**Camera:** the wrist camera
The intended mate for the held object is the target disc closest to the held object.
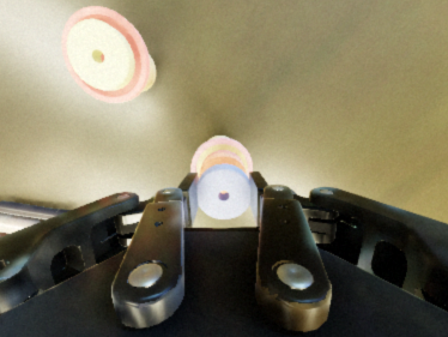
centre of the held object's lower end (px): (223, 188)
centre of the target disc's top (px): (223, 179)
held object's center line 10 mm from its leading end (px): (223, 195)
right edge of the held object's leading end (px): (250, 185)
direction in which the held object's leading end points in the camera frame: [0.02, -0.40, 0.91]
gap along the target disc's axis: 15.6 mm
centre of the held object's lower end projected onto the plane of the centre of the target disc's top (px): (222, 179)
